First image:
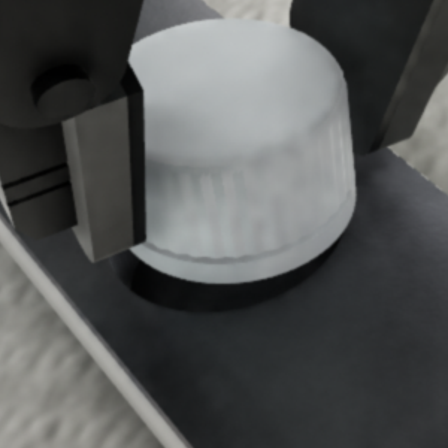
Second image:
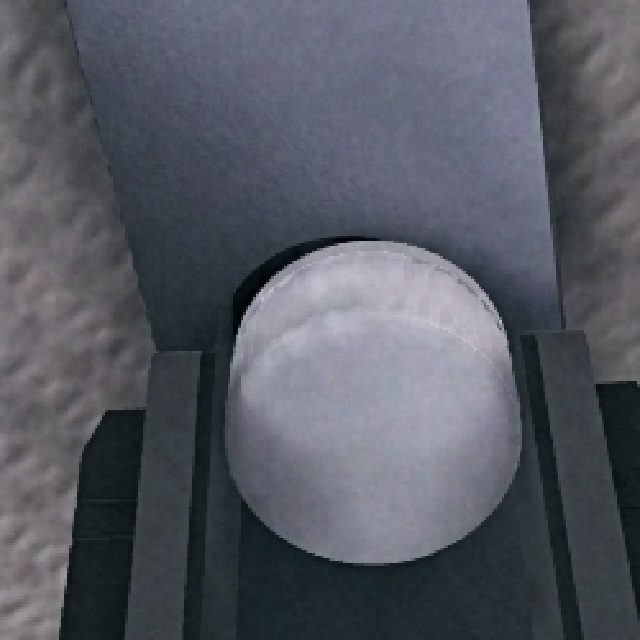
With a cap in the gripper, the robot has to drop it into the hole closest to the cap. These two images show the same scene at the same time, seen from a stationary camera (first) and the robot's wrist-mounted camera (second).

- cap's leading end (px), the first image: (236,200)
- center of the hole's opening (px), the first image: (226,219)
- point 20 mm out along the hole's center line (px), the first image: (188,97)
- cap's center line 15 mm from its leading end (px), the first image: (220,105)
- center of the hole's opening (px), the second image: (353,365)
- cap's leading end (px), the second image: (371,367)
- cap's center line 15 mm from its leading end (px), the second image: (372,433)
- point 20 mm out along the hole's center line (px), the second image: (335,455)
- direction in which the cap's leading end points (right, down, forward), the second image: [-0.01, -0.45, 0.89]
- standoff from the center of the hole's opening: 1.7 mm
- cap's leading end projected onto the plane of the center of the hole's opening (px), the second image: (372,361)
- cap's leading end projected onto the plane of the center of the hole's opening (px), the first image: (239,209)
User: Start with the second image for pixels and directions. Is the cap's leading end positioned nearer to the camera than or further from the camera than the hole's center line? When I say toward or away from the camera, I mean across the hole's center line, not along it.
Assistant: nearer
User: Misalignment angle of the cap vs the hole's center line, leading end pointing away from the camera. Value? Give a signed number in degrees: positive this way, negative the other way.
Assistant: 1.2
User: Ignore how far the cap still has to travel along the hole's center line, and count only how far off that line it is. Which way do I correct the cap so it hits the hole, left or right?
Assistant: left
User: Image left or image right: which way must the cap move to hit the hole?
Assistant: Image left
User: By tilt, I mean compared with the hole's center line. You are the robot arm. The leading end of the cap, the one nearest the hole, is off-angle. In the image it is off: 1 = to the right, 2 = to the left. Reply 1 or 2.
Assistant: 2
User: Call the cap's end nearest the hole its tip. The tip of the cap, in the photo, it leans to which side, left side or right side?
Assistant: left
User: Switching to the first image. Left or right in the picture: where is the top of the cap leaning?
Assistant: Right
